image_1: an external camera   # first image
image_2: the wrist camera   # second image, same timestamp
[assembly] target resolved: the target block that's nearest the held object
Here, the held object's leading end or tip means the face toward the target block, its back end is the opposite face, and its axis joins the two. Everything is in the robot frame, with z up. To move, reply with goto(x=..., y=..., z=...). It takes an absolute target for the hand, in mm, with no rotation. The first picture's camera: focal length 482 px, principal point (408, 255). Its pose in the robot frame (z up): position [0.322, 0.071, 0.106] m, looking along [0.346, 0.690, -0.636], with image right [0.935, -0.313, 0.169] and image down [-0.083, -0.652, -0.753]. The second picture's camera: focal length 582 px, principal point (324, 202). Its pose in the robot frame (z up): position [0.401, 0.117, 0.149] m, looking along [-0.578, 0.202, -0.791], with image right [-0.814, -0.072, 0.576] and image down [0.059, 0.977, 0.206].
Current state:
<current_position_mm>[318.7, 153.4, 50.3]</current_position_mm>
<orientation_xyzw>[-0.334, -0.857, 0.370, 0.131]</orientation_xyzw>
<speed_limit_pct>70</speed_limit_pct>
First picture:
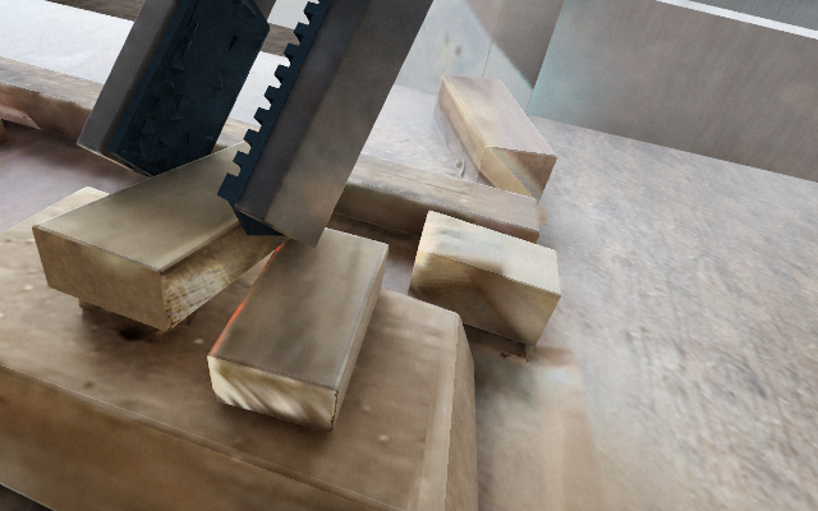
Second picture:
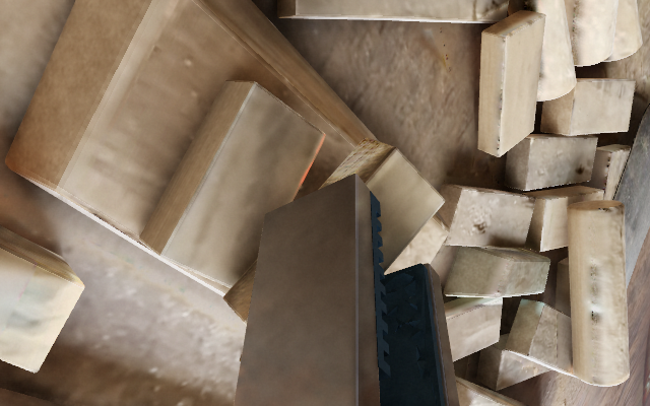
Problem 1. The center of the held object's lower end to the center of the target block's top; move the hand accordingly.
goto(x=336.7, y=142.1, z=45.0)
